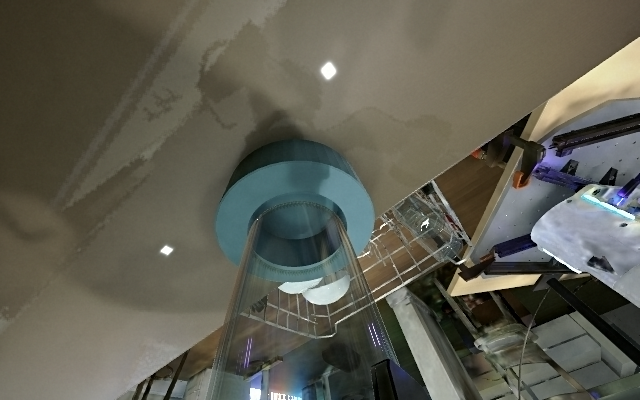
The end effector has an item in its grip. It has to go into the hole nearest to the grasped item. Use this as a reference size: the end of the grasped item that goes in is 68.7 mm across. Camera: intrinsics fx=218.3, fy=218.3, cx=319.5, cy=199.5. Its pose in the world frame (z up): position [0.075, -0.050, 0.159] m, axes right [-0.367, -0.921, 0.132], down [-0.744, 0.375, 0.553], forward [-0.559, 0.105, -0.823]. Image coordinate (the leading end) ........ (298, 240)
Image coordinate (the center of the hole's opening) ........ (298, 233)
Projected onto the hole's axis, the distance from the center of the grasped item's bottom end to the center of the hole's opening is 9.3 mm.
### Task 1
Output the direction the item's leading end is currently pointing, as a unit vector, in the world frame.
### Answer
[-0.01, 0.00, -1.00]

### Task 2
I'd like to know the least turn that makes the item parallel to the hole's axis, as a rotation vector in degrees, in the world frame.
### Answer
[0, 0, 0]

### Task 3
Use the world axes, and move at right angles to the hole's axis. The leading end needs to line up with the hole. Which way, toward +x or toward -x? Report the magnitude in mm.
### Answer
-x, 3 mm

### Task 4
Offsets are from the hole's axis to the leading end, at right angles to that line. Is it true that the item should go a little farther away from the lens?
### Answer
Yes

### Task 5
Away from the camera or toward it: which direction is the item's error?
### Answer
Toward the camera.

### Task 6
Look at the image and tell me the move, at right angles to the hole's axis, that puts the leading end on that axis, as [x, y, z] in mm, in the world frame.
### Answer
[-3.0, 0.4, 0.0]
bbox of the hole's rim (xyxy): [247, 191, 346, 266]
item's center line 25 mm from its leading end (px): (300, 269)
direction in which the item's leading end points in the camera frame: [-0.13, -0.55, 0.83]
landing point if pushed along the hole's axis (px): (297, 230)
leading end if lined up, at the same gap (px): (299, 243)
